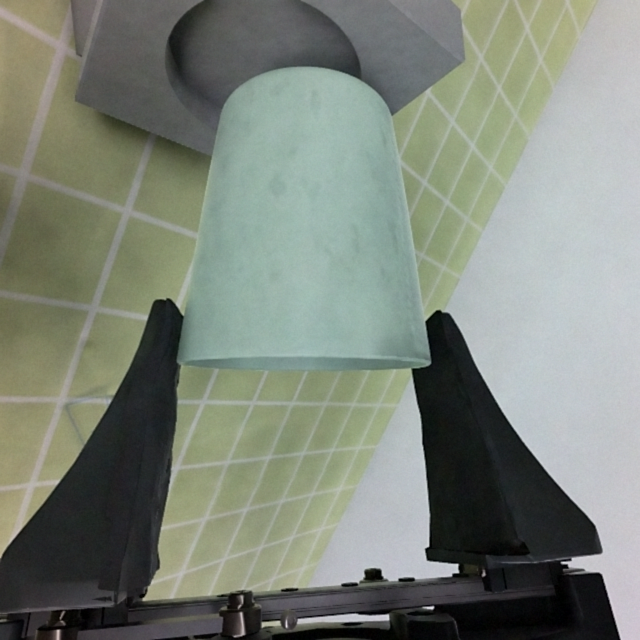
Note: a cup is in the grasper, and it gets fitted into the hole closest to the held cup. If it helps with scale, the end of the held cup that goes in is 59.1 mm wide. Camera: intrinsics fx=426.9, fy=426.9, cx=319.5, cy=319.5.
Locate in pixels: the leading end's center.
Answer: (306, 122)

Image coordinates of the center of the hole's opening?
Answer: (265, 84)

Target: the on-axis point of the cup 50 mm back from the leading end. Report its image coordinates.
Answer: (305, 264)

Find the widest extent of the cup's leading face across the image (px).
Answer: 162 px

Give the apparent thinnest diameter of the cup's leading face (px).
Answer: 101 px

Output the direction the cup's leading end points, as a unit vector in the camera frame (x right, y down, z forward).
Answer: [0.00, -0.99, 0.16]

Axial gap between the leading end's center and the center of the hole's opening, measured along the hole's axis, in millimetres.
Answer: 6.6 mm

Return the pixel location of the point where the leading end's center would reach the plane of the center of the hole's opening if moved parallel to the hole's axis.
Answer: (306, 105)

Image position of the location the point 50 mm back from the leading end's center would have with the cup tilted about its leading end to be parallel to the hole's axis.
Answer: (304, 259)

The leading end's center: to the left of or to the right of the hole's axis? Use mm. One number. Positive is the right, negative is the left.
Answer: 13.7

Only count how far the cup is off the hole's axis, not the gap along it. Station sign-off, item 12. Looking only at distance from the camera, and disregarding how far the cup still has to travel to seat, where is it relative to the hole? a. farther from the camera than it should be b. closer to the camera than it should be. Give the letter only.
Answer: a

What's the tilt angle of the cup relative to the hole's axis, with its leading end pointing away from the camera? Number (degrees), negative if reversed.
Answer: -5.1

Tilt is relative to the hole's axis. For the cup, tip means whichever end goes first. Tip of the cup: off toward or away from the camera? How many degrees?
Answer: Toward, 5.1°

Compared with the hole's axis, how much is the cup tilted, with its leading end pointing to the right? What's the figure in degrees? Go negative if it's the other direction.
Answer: -0.8

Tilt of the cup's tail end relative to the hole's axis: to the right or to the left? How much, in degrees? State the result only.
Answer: Right, 0.8°
